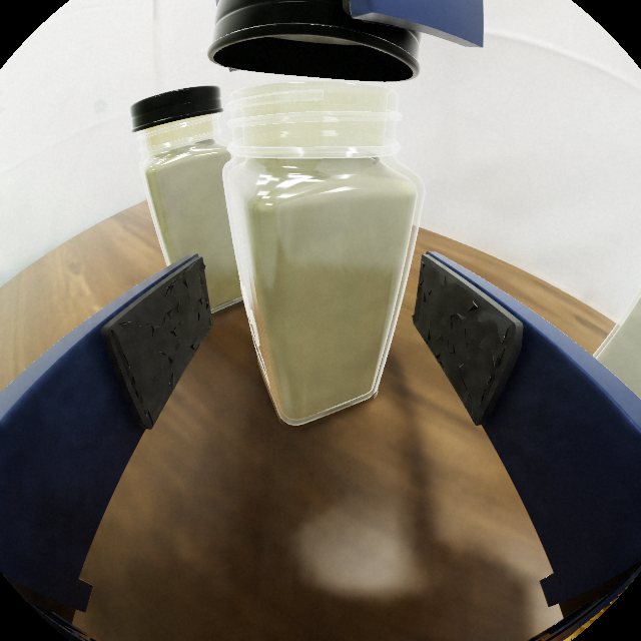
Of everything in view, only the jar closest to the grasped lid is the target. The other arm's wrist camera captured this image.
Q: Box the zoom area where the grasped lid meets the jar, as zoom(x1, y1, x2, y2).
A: zoom(60, 0, 450, 390)
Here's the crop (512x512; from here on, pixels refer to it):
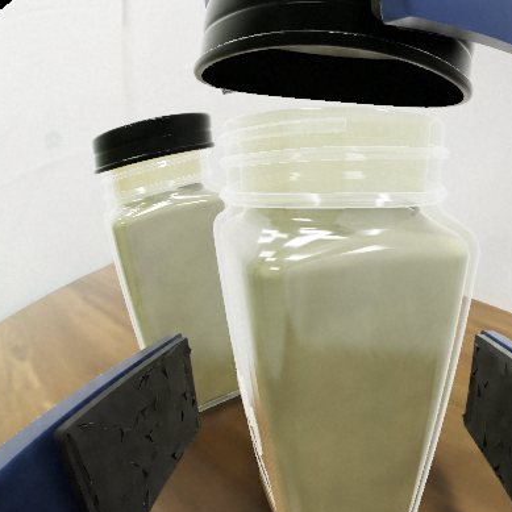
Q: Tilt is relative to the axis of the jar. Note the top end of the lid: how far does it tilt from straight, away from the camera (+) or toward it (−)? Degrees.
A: 4°
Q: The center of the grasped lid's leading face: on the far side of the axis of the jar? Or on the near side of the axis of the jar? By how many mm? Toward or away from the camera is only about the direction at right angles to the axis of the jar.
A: Unclear from this view: probably between 10.0 mm to the near side and 5.0 mm to the far side. A closer look or another angle would help.
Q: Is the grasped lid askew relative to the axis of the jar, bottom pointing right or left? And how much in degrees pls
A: left, 6°
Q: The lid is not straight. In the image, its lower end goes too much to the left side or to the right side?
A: left
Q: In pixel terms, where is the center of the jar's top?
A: (333, 114)
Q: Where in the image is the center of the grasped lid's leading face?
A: (333, 82)
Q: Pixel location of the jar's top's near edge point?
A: (334, 104)
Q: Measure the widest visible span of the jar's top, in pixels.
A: 222 px
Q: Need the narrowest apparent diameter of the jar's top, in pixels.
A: 18 px
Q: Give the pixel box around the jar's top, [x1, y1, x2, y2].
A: [222, 104, 444, 122]
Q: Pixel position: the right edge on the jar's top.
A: (442, 121)
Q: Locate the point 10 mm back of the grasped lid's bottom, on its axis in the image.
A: (340, 28)
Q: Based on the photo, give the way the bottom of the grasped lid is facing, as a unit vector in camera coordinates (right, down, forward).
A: [-0.11, 0.76, 0.64]
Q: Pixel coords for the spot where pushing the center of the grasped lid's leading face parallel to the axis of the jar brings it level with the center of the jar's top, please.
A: (332, 112)
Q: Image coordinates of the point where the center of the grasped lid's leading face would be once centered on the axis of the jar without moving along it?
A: (334, 85)
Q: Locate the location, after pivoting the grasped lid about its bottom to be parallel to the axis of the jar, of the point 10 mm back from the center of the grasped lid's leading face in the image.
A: (333, 27)
